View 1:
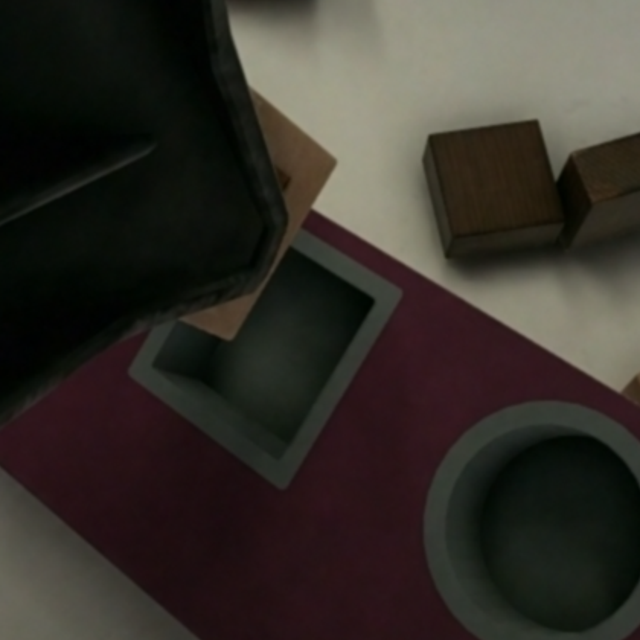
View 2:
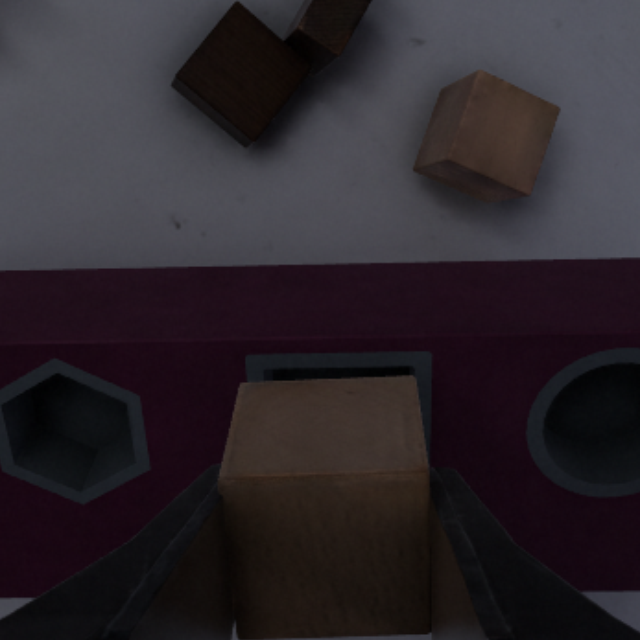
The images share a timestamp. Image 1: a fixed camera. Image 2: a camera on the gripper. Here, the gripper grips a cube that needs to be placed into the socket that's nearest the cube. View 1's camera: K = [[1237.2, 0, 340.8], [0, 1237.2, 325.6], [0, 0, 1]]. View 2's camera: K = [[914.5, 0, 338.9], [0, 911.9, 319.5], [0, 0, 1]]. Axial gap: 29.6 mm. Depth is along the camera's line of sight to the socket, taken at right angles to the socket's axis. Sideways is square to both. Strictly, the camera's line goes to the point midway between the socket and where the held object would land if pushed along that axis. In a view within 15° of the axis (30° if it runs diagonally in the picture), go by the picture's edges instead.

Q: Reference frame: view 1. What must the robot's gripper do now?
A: Tilt the cube's rear end 2.5° down in the image, pivoting on its leading end. Shift the cube 15.3 mm down in the image and 1.5 mm farther from the camera. Then guide it straight in.
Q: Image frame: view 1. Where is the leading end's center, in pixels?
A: [210, 207]
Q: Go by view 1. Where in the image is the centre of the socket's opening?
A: [258, 334]
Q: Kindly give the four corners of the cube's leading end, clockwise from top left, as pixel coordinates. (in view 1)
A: [190, 80], [341, 161], [232, 343], [89, 249]
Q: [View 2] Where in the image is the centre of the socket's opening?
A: [340, 430]
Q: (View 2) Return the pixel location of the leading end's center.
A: [331, 451]
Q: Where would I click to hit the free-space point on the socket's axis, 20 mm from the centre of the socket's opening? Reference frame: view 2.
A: [339, 487]
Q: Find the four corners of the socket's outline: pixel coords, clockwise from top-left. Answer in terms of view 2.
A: [263, 369], [414, 366], [413, 487], [272, 489]
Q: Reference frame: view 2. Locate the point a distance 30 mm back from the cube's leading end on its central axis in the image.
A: [328, 561]
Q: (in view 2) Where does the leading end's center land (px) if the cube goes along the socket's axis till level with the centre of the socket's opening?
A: [334, 368]
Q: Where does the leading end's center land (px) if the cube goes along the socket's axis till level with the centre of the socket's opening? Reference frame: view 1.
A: [301, 254]
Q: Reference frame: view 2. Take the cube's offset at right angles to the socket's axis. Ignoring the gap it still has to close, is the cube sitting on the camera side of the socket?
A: Yes
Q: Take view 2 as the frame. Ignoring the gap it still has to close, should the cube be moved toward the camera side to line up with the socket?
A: No
